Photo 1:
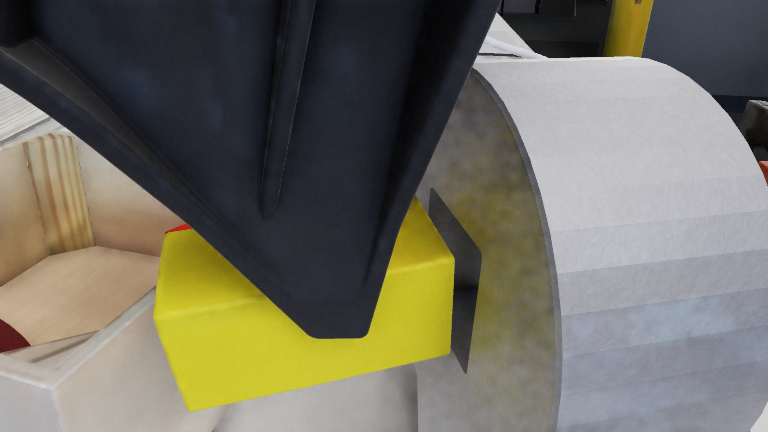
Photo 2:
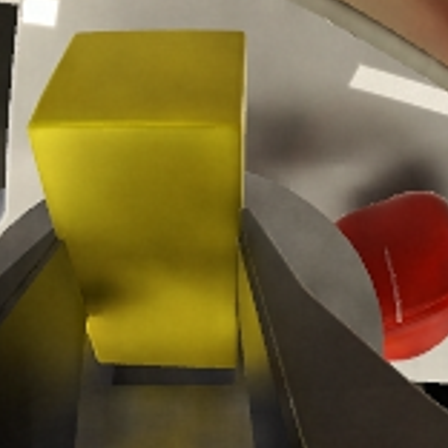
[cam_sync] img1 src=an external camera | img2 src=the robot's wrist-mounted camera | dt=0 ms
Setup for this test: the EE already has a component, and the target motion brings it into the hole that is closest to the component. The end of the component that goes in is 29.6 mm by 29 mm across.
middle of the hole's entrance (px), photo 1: (447, 276)
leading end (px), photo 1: (432, 271)
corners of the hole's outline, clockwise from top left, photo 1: (430, 184), (482, 253), (466, 377), (422, 292)
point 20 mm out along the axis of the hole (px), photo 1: (365, 285)
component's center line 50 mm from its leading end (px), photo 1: (220, 312)
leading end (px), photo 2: (173, 310)
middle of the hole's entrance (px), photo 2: (160, 318)
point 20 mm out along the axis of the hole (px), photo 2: (150, 265)
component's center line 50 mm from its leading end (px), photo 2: (147, 123)
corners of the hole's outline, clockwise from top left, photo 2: (92, 260), (234, 256), (238, 384), (79, 386)
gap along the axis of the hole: 0.26 cm
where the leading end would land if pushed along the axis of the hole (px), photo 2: (174, 316)
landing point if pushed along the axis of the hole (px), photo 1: (443, 270)
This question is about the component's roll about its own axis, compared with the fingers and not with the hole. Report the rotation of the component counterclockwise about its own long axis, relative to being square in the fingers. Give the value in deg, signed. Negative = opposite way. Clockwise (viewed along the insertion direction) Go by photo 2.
-5
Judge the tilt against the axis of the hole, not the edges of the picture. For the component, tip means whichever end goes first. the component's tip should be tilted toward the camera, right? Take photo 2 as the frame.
no
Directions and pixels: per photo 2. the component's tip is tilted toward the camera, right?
yes
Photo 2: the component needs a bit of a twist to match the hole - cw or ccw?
ccw
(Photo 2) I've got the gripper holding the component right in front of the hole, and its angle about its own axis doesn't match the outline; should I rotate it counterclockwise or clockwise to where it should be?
Rotate it 4° counterclockwise.
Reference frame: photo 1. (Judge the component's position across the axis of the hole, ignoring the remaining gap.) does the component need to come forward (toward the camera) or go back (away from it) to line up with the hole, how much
forward, 2.7 mm
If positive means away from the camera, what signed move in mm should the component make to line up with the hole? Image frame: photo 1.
-2.7 mm
